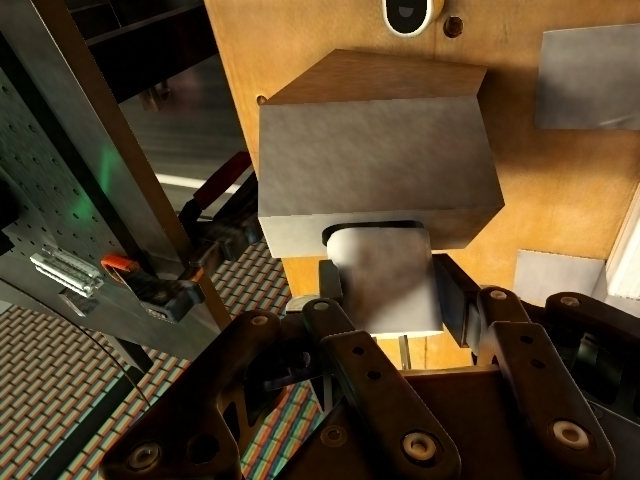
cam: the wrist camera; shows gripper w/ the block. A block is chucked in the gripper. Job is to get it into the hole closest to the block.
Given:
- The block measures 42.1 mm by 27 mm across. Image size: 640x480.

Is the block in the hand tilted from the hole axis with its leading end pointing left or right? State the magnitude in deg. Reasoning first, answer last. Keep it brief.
Leading end at (376, 238)
50 mm back along its center line: (390, 358)
If it were straight, that would be at (390, 358)
The difference has a component of 0.4 px left
At about 2.61 px/mm, that's 0.4 / 2.61 = 0.2 mm
Its tail end leans asin(0.2 / 50) = 0° that way
=> 0 degrees
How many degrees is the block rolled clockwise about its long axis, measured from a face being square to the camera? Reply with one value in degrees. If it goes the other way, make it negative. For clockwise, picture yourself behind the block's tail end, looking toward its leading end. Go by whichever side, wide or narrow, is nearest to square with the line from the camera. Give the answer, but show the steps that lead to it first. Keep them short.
Across its leading end, its midline runs from (329, 238) to (422, 238)
Square to the camera, that would run from (328, 243) to (426, 232)
So it's rolled about 20° clockwise
=> +20
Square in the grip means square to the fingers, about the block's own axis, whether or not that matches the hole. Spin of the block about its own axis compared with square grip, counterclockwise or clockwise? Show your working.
Across its leading end, its midline runs from (329, 238) to (422, 238)
Square in the fingers, that would run from (328, 241) to (424, 235)
So it's rolled about 10° clockwise
=> clockwise
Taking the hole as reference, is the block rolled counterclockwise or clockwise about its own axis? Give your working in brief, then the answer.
Across its leading end, its midline runs from (329, 238) to (422, 238)
Matched to the hole, that would run from (328, 241) to (424, 235)
So it's rolled about 10° clockwise
=> clockwise
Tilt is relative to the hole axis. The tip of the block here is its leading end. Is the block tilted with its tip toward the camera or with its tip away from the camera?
It's tilted 4° with its tip toward the camera.
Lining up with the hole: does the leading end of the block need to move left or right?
left
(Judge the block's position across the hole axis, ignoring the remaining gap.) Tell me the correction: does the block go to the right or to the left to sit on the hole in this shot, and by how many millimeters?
To the left, 2.1 millimeters
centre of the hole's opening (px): (371, 235)
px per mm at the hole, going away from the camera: 0.9
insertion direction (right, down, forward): [-0.05, -0.92, 0.39]
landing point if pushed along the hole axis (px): (376, 235)
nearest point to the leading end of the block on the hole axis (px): (371, 238)
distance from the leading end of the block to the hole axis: 2.1 mm
